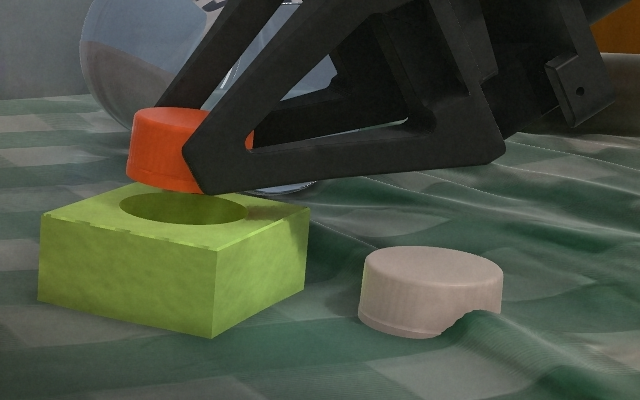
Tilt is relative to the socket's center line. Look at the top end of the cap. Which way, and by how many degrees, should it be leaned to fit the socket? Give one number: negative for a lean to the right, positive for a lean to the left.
+3°
